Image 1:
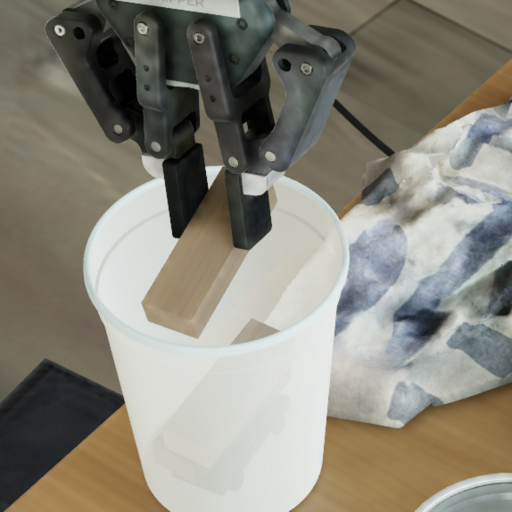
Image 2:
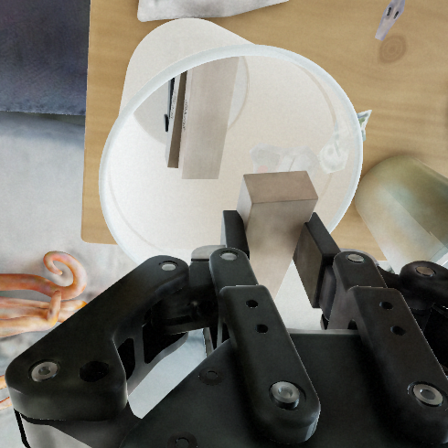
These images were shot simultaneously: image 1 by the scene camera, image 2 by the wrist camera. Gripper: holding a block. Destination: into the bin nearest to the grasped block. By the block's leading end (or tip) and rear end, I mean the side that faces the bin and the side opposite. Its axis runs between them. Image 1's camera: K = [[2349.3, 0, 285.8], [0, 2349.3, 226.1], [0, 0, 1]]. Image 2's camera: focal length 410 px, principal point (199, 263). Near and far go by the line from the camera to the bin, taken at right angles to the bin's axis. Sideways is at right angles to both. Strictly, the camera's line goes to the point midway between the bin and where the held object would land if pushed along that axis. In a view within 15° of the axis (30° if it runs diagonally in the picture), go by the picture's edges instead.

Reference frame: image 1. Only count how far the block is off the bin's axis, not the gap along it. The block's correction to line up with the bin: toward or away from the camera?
Away
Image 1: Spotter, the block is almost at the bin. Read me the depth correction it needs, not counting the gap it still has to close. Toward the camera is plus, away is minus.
-16.8 mm
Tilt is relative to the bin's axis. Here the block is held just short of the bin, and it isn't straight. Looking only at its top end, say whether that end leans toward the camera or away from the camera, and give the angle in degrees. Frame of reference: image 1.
Toward the camera, 12°
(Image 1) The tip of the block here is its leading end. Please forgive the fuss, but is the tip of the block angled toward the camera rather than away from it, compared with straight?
No
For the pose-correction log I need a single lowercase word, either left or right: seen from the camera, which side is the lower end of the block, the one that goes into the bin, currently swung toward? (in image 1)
right
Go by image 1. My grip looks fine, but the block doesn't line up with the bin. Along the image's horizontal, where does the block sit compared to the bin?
To the left of it.
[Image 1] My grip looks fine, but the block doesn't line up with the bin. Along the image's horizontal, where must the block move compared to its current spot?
To the right of it.
